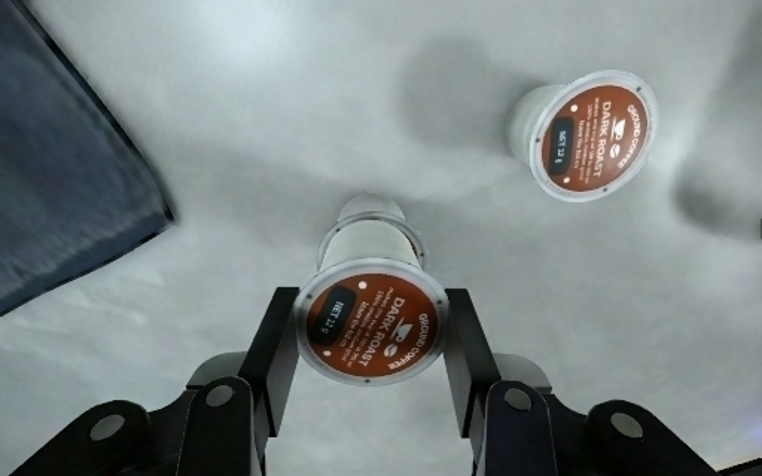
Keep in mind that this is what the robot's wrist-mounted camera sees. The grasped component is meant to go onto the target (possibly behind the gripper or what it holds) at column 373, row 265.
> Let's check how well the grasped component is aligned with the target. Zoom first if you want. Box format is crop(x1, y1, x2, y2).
crop(250, 140, 470, 360)
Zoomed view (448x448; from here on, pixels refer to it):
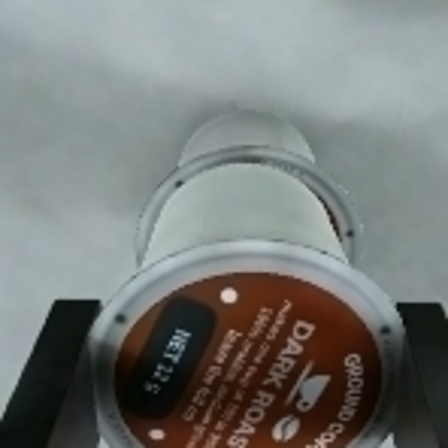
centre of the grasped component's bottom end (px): (243, 242)
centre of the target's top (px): (250, 254)
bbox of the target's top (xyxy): [151, 164, 348, 334]
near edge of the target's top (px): (247, 163)
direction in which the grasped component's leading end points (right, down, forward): [-0.05, -0.43, 0.90]
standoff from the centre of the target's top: 5.2 mm
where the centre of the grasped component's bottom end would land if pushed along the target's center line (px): (243, 230)

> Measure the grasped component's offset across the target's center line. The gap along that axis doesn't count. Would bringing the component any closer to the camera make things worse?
Yes

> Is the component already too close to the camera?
Yes

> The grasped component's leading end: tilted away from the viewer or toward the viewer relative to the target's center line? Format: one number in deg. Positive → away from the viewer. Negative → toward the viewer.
0
